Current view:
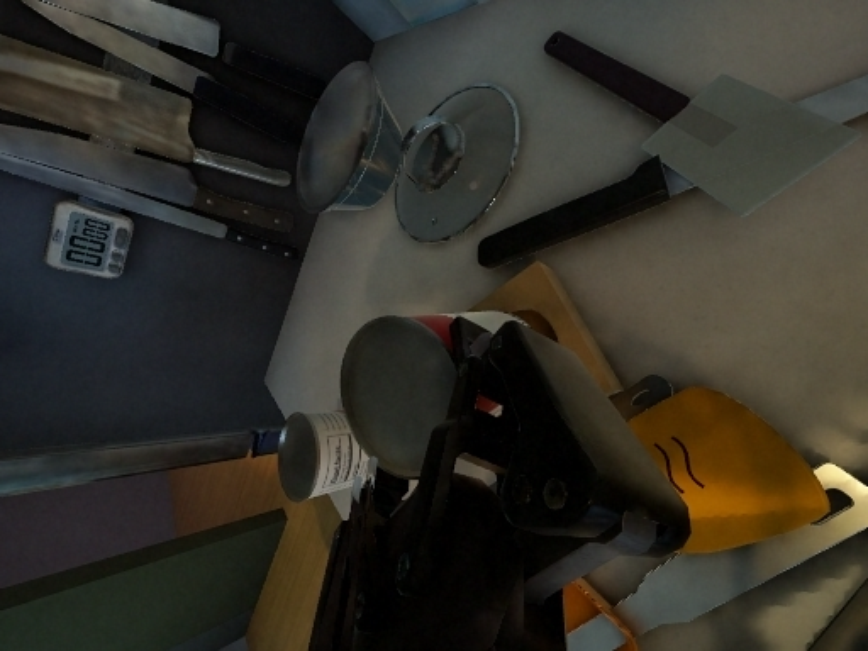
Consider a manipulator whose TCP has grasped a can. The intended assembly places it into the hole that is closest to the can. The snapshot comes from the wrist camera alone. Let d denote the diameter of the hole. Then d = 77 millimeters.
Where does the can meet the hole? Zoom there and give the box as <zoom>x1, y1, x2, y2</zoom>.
<zoom>350, 260, 640, 550</zoom>
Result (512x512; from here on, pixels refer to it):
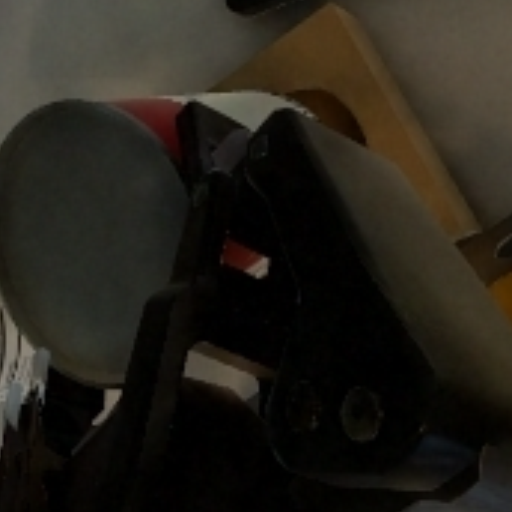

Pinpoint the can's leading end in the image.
(253, 178)

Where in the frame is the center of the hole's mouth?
(282, 167)

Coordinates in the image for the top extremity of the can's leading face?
(254, 88)

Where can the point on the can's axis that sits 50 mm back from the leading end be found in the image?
(194, 200)

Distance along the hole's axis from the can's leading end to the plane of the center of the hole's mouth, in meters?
Hard to tell from this far: about 0.0050 to 0.0310 m. A closer look would help.

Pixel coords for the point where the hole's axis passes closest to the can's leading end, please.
(265, 165)

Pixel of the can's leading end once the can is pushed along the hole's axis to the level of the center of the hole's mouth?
(269, 179)

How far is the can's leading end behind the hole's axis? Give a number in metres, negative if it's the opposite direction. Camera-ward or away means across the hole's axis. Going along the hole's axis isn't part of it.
0.0055

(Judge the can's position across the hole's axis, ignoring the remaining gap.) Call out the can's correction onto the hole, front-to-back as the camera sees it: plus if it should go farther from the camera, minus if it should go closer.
-5.5 mm

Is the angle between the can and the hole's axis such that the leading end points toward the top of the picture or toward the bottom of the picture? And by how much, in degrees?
up, 11°

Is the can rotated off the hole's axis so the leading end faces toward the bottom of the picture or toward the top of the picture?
up

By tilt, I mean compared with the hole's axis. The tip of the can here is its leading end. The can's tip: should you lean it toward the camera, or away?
toward
